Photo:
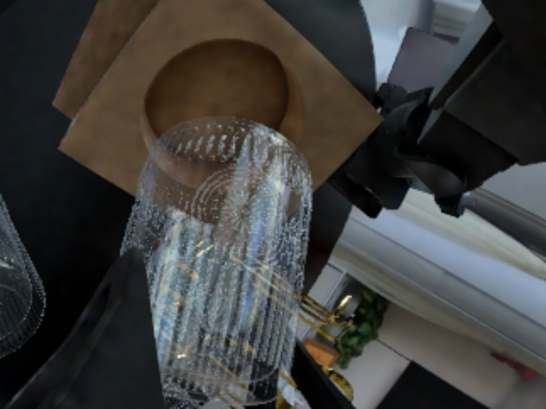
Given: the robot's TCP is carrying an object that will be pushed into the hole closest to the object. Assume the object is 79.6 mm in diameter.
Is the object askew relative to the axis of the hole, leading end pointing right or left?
Right

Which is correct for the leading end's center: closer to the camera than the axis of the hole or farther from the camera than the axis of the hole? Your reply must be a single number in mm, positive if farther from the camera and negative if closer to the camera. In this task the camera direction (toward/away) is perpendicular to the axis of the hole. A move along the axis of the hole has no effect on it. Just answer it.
+23.0

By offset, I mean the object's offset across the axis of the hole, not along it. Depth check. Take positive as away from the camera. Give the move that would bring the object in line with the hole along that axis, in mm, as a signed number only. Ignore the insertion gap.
-23.0

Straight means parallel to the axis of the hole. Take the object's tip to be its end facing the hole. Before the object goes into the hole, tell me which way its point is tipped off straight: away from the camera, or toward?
Toward

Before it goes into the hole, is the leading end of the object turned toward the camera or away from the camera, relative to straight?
toward

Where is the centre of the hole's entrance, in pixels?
[225, 121]

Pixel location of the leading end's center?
[227, 180]

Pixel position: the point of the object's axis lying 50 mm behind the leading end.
[210, 273]

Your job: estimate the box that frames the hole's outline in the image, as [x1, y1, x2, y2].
[141, 39, 305, 191]

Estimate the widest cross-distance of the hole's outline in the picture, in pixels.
166 px

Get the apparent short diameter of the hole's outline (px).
151 px

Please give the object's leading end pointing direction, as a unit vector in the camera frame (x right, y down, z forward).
[0.21, -0.69, 0.70]

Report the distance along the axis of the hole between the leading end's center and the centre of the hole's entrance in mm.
14.5 mm

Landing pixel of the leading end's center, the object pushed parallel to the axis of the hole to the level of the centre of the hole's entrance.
[223, 165]

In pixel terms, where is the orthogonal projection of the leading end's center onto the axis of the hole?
[230, 134]
